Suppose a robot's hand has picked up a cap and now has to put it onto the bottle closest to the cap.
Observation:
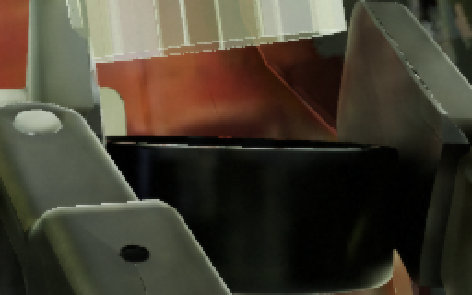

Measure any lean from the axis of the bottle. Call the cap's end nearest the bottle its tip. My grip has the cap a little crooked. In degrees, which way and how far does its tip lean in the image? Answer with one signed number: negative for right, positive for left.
-8.3°
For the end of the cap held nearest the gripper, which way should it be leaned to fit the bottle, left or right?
right
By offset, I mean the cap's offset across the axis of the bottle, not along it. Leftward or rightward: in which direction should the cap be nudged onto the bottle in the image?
Leftward
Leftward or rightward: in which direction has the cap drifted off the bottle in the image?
Rightward
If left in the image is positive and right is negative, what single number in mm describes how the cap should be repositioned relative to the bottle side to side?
+2 mm
